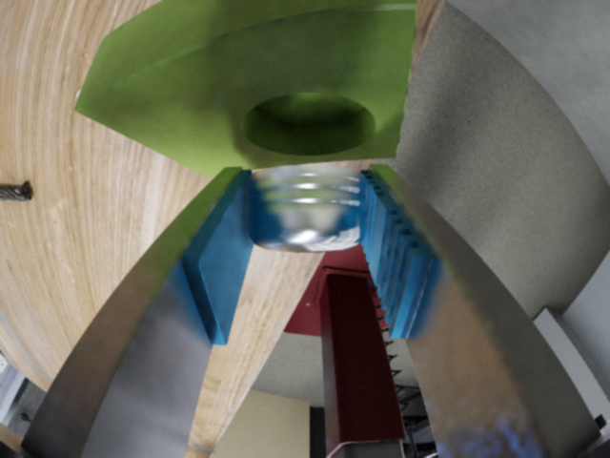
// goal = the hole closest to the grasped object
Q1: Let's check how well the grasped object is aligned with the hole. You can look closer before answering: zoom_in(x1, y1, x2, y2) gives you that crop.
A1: zoom_in(160, 10, 420, 270)
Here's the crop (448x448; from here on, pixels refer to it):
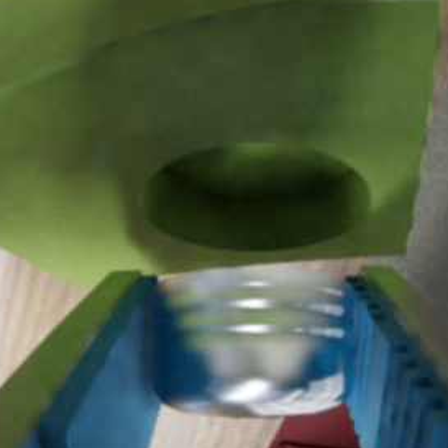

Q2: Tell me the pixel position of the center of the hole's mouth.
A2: x=255, y=208

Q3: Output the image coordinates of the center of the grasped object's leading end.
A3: x=253, y=290

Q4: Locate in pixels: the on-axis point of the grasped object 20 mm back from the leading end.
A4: x=253, y=409

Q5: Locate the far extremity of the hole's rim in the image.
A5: x=256, y=251

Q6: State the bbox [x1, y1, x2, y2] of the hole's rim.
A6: [139, 142, 371, 251]

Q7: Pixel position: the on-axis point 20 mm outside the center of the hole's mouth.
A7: x=257, y=324

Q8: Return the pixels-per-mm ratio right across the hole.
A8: 6.0

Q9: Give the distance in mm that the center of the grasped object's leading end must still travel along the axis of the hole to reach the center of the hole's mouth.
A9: 12.7 mm

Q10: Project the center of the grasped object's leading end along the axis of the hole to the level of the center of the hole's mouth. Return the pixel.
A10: x=252, y=223

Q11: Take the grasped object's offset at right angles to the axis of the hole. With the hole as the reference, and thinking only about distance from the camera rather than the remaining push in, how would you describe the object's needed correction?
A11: Closer to the camera

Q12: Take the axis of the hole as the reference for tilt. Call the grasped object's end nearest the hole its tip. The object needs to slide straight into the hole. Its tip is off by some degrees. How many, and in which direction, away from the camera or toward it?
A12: 6.3 degrees, toward the camera.

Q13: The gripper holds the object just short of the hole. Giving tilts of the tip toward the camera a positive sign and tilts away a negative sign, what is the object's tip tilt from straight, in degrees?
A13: +6.3°
